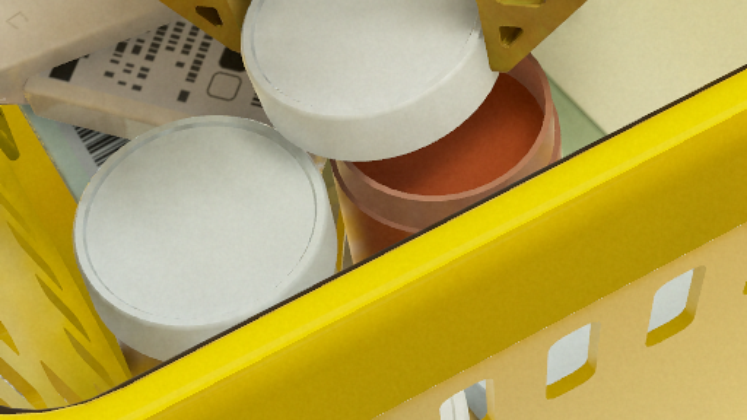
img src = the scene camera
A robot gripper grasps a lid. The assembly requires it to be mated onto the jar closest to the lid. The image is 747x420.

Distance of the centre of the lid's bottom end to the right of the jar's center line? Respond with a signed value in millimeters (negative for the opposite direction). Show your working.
Lower end at [380, 60], jar at [439, 108]
Gap along the axis ≈ 7.8 mm
Pushed straight on, it lands at [385, 82]
Its miss has a component of 49.6 px to the left
Scale that way ≈ 4.63 px/mm
Offset = 49.6 / 4.63 = 10.7 mm
So: -10.7

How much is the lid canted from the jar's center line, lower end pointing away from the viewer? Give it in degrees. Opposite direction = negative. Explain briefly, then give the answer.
If it were straight, the lid would be seen about 39° from end-on
It's seen about 42° from end-on
Its tail end leans 42 - 39 = 3° away from the viewer, so its lower end points toward the viewer
So: -3

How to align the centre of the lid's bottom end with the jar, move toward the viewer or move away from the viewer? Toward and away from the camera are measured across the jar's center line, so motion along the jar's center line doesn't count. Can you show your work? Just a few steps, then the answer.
Lower end at [380, 60], jar at [439, 108]
Gap along the axis ≈ 7.8 mm
Pushed straight on, it lands at [385, 82]
Its miss has a component of 34.4 px away from the viewer
Scale that way ≈ 3.67 px/mm
Offset = 34.4 / 3.67 = 9.4 mm
So: Toward
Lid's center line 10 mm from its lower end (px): [369, 30]
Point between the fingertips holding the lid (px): [380, 53]
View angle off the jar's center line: 37°
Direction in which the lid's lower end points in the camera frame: [0.24, 0.58, 0.78]
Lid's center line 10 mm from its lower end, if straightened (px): [375, 31]
